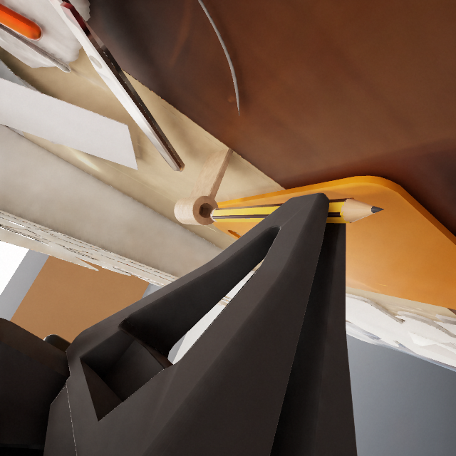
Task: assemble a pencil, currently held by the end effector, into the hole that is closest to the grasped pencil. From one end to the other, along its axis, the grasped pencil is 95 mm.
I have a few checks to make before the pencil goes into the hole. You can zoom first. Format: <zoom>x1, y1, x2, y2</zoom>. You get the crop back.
<zoom>170, 170, 270, 270</zoom>
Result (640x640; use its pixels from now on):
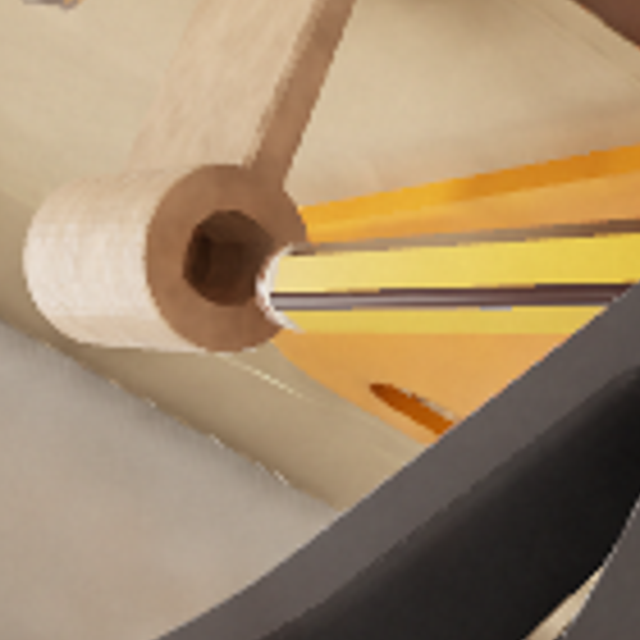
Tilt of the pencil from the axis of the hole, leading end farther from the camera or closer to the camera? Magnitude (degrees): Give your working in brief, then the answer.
Leading end at (288, 287)
30 mm back along its center line: (483, 281)
If it were straight, that would be at (513, 292)
The difference has a component of 28.9 px closer to the camera
At about 12.57 px/mm, that's 28.9 / 12.57 = 2.3 mm
Its rear end leans asin(2.3 / 30) = 4° that way, so its leading end points farther from the camera
Answer: Farther, 4°
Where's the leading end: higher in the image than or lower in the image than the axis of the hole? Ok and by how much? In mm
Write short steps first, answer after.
Leading end at (288, 287), hole at (229, 258)
Gap along the axis ≈ 8.6 mm
Pushed straight in, it lands at (237, 286)
Its miss has a component of 28.2 px down in the image
Scale that way ≈ 12.31 px/mm
Offset = 28.2 / 12.31 = 2.3 mm
Answer: Lower, 2.3 mm
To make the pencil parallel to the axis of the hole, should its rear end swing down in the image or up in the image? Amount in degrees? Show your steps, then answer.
Leading end at (288, 287)
30 mm back along its center line: (483, 281)
If it were straight, that would be at (513, 292)
The difference has a component of 10.9 px up in the image
At about 15.36 px/mm, that's 10.9 / 15.36 = 0.7 mm
Its rear end leans asin(0.7 / 30) = 1° that way, so its leading end points down in the image
Answer: Down, 1°
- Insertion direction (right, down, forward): [-0.52, -0.04, 0.85]
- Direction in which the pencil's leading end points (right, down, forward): [-0.46, -0.02, 0.89]
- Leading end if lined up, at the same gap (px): (280, 258)
